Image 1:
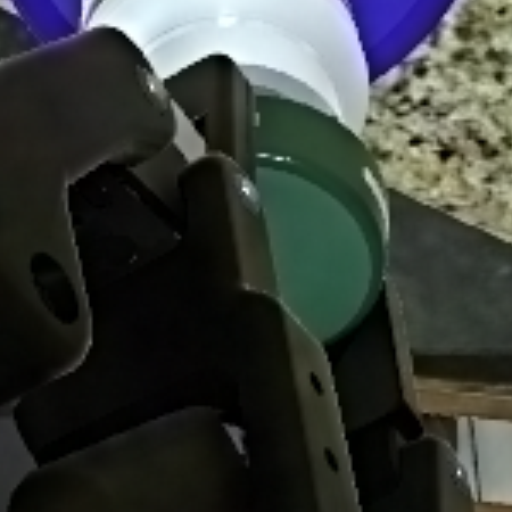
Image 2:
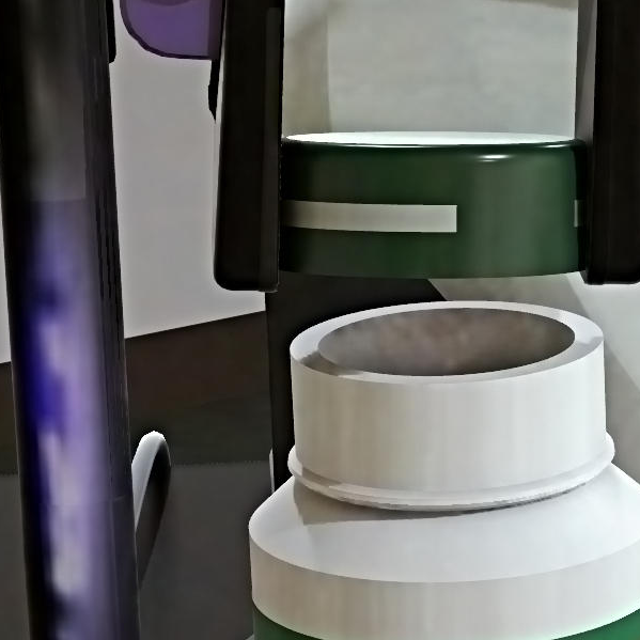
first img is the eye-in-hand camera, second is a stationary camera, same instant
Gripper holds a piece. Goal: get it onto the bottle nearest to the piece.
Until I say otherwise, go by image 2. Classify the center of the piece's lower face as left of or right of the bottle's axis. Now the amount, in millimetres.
left, 1.6 mm
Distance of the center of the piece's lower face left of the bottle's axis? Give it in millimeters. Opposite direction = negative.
1.6
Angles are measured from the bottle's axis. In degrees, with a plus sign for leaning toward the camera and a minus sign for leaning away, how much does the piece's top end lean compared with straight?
-10°
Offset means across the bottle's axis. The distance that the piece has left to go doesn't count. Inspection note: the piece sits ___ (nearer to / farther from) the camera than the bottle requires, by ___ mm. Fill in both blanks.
Nearer to, 3.5 mm
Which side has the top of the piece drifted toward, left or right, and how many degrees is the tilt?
Right, 3°
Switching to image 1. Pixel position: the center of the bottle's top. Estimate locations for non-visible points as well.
[231, 169]
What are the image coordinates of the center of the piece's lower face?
[260, 203]
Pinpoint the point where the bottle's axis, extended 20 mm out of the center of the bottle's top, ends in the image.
[239, 242]
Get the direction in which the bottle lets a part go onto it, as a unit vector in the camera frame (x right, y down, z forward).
[-0.09, -0.51, 0.86]
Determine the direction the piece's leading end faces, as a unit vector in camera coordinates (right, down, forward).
[0.09, -0.54, 0.84]
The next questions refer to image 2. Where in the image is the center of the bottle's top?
[446, 341]
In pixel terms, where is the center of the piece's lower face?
[429, 265]
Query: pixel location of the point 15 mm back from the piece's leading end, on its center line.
[430, 139]
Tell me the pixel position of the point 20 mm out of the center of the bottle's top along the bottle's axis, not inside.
[439, 178]
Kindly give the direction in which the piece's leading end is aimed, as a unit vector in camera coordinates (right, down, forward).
[0.00, 0.99, 0.13]
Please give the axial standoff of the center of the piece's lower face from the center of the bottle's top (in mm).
10.3 mm
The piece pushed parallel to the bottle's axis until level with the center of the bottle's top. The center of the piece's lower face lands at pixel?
[432, 349]
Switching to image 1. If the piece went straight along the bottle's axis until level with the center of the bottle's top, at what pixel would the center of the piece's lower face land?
[255, 167]
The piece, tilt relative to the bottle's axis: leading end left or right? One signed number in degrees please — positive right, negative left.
10
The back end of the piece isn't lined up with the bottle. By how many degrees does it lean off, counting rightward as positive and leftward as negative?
-10°
